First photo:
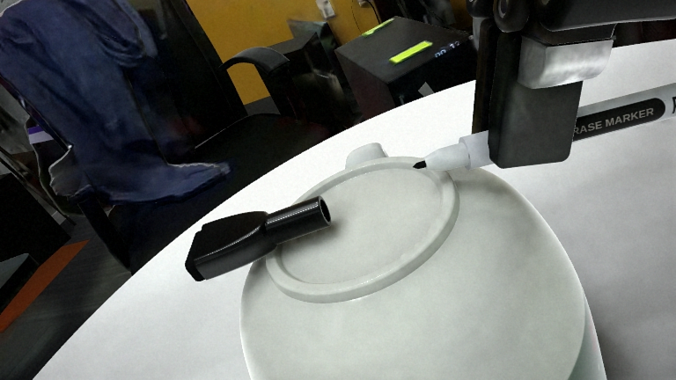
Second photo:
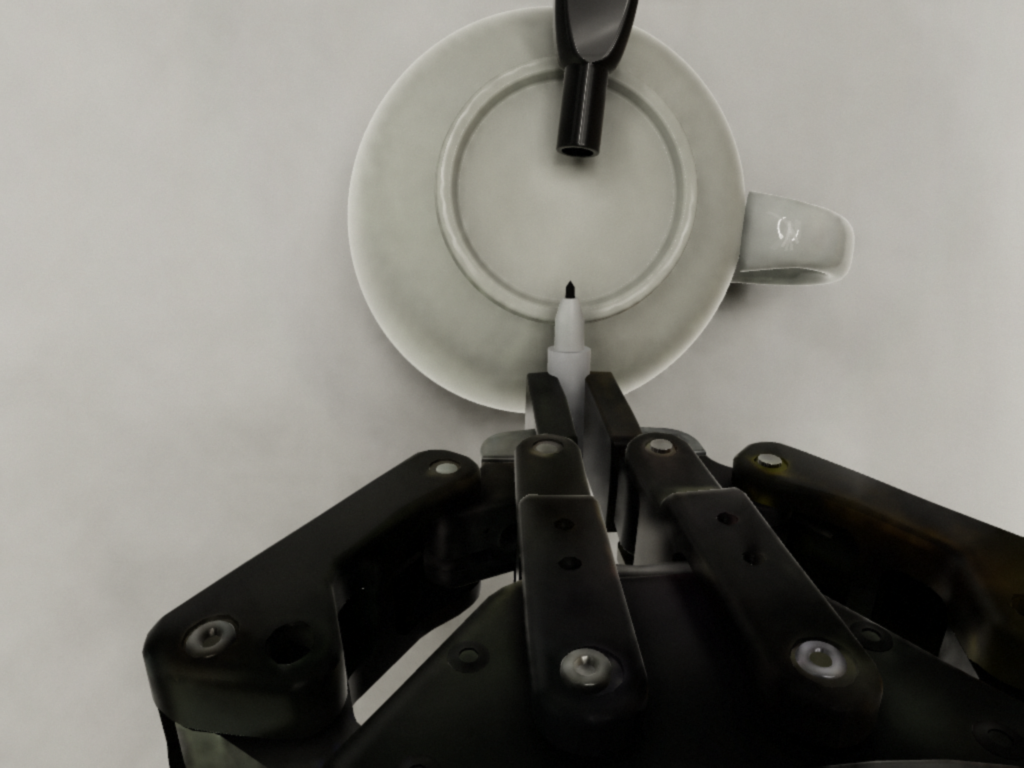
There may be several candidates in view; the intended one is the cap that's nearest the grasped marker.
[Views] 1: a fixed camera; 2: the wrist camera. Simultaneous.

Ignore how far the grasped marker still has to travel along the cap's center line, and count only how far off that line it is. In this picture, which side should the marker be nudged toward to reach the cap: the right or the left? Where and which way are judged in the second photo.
It should be nudged toward the left.
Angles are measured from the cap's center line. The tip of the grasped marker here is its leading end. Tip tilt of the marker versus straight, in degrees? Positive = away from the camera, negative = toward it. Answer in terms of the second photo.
-12°
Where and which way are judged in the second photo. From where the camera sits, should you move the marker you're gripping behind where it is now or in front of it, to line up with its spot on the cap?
Behind
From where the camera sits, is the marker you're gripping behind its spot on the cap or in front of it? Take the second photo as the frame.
In front
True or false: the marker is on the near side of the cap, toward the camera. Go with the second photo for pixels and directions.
True
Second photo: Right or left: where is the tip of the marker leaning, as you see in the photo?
left
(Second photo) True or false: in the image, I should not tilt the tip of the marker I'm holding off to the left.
True
